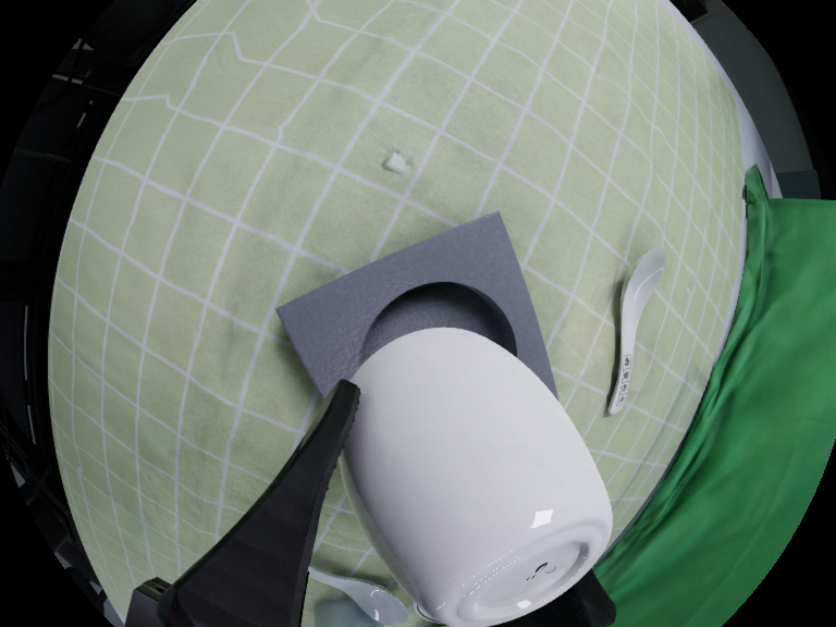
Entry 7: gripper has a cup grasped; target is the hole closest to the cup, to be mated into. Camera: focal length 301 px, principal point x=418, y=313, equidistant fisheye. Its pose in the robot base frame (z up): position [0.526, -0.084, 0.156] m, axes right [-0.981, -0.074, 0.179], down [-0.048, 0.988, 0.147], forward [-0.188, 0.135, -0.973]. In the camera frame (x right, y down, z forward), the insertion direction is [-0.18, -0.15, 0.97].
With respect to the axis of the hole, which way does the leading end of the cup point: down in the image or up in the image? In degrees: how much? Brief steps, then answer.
Leading end at x=437, y=423
50 mm back along its center line: x=489, y=509
If it were straight, that would be at x=483, y=511
The difference has a component of 0.3 px up in the image
At about 2.59 px/mm, that's 0.3 / 2.59 = 0.1 mm
Its tail end leans asin(0.1 / 50) = 0° that way
Answer: 0°
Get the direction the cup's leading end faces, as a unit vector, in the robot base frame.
[0.03, 0.01, -1.00]
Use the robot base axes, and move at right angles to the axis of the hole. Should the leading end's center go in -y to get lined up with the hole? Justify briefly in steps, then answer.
Move right ≈ 9.2 mm, along [-1.00, -0.08, 0.00]
Move down in the image ≈ -14.4 mm, along [-0.08, 1.00, 0.00]
y: 9.2 × -0.08 + -14.4 × 1.0 = -15.1 mm
Answer: yes
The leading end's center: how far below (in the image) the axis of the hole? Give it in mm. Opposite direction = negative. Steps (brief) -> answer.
Leading end at x=437, y=423, hole at x=444, y=367
Gap along the axis ≈ 25.5 mm
Pushed straight in, it lands at x=424, y=397
Its miss has a component of 28.6 px down in the image
Scale that way ≈ 1.98 px/mm
Offset = 28.6 / 1.98 = 14.4 mm
Answer: 14.4
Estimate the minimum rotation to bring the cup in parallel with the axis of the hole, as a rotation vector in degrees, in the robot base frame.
[0, 2, 0]
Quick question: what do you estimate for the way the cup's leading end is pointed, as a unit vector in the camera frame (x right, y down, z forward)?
[-0.21, -0.14, 0.97]
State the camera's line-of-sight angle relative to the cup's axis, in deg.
33°
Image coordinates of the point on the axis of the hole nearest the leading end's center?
x=461, y=387
